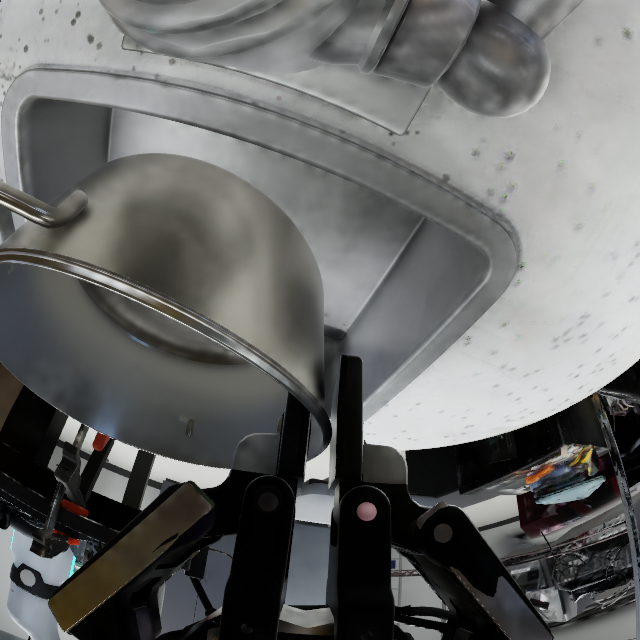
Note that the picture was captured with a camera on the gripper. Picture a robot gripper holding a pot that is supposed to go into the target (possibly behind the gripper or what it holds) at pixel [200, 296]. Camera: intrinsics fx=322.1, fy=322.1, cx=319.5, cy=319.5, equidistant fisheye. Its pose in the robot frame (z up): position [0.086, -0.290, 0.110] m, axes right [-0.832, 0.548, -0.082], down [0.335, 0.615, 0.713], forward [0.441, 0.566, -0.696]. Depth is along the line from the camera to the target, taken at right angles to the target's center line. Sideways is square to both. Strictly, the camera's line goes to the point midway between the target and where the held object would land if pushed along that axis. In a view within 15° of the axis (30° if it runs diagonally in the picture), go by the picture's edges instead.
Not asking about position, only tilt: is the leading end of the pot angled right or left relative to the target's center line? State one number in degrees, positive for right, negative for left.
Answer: -3

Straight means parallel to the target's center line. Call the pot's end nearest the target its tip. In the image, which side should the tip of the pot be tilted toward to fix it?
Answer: Right

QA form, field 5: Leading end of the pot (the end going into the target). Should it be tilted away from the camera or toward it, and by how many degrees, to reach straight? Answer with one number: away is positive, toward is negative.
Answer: 4°

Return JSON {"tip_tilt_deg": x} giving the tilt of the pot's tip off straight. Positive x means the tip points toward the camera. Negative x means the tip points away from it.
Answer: {"tip_tilt_deg": 4}

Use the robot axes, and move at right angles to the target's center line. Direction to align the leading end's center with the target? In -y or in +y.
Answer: +y

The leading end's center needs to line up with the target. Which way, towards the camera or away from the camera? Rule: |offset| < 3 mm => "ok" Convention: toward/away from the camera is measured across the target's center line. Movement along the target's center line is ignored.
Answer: Away

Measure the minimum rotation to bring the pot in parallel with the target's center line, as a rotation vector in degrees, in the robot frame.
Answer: [4, -2, 0]

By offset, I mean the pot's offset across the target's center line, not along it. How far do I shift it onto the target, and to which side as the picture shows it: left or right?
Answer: 11 mm to the right

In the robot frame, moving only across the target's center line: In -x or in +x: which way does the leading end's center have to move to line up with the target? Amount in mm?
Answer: 12 mm +x

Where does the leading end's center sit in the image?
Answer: (185, 275)

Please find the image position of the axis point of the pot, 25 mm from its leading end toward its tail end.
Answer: (163, 321)

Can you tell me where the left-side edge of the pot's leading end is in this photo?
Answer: (84, 222)

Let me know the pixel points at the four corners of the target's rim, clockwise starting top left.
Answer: (16, 95), (503, 259), (342, 421), (54, 322)

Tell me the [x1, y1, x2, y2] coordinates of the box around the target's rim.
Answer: [16, 95, 503, 421]

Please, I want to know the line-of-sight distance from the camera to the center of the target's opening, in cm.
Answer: 15.9 cm

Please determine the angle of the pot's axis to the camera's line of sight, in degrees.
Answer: 50

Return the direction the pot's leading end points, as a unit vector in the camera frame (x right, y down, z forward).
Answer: [0.08, -0.77, 0.64]

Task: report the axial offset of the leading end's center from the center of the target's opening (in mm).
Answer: 9

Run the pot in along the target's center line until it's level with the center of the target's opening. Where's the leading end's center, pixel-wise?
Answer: (193, 262)

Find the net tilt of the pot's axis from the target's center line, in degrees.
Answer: 5
